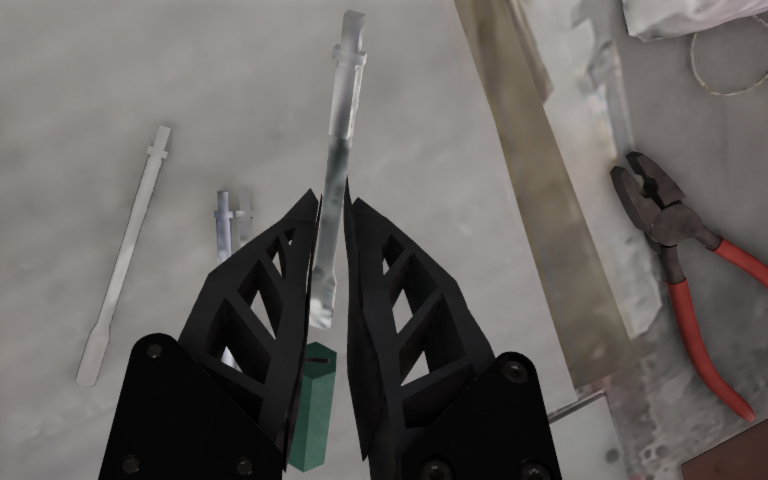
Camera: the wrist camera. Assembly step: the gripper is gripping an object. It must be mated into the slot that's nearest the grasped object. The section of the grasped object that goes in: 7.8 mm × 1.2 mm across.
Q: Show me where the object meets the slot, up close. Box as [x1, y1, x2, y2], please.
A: [230, 260, 410, 440]
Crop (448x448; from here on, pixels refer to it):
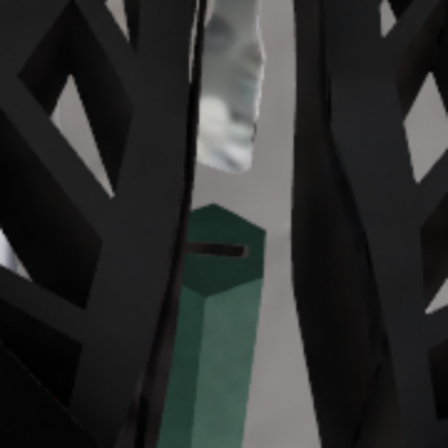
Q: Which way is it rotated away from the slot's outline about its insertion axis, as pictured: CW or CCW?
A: CW
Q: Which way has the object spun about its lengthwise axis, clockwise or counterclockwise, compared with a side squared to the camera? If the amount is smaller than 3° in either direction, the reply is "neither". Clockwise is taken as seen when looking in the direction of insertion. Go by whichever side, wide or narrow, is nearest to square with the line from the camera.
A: clockwise
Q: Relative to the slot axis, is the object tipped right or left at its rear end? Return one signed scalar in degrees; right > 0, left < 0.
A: 1
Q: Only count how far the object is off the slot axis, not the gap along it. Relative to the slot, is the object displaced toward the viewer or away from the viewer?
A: Toward the viewer
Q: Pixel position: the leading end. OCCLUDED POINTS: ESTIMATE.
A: [216, 166]
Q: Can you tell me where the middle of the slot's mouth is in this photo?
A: [210, 249]
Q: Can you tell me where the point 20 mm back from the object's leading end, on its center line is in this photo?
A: [232, 44]
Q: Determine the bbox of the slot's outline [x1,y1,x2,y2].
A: [176, 240, 243, 256]
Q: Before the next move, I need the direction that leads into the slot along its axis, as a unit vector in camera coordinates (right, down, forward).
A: [-0.13, 0.78, 0.62]
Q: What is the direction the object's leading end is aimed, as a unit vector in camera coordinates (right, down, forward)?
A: [-0.15, 0.75, 0.64]
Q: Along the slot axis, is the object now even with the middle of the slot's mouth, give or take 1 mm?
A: no
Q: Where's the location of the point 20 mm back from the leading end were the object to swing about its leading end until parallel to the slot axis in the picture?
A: [229, 39]
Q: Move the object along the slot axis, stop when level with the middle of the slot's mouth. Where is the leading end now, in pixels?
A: [206, 273]
